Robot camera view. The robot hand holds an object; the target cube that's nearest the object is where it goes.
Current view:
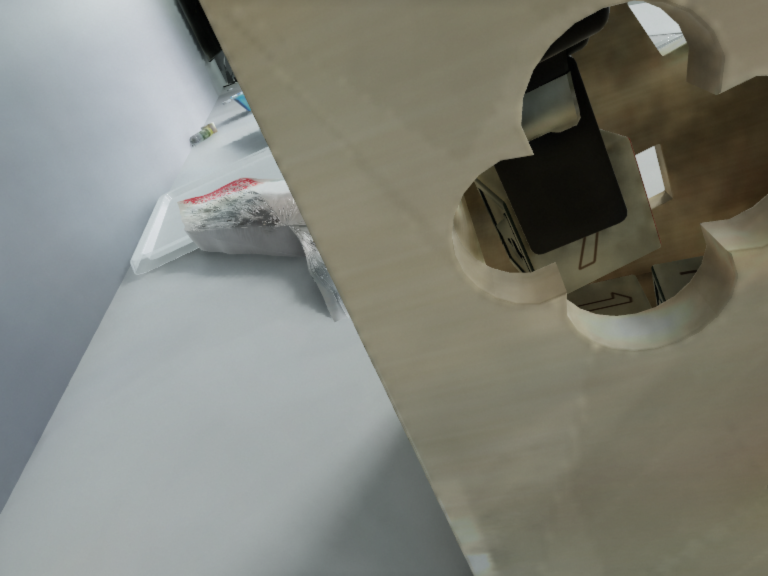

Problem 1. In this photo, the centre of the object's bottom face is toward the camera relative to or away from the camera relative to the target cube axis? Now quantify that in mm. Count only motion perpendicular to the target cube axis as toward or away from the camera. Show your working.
Leading end at [579, 255], target cube at [592, 311]
Gap along the axis ≈ 18.6 mm
Pushed straight on, it lands at [591, 311]
Its miss has a component of 0.3 px away from the camera
Scale that way ≈ 2.03 px/mm
Offset = 0.3 / 2.03 = 0.1 mm
So: Away, 0.1 mm
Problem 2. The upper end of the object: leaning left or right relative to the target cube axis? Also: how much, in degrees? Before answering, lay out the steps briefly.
Leading end at [579, 255]
10 mm back along its center line: [567, 225]
If it were straight, that would be at [571, 223]
The difference has a component of 4.9 px left
At about 4.06 px/mm, that's 4.9 / 4.06 = 1.2 mm
Its upper end leans asin(1.2 / 10) = 7° that way, so its leading end points right
So: Left, 7°
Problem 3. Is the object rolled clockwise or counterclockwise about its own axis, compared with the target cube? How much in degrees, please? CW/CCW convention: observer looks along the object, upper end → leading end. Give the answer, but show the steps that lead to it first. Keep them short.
Across its leading end, its midline runs from [527, 282] to [632, 228]
Matched to the target cube, that would run from [523, 275] to [638, 234]
So it's rolled about 16° counterclockwise
So: Counterclockwise, 16°
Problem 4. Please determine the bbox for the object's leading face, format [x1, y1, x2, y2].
[510, 213, 664, 306]
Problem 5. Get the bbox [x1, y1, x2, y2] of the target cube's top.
[534, 271, 666, 354]
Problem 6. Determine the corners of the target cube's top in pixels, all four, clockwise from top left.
[534, 294], [635, 271], [666, 331], [544, 354]
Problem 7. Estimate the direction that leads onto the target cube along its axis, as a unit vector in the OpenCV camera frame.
[0.36, 0.82, 0.44]
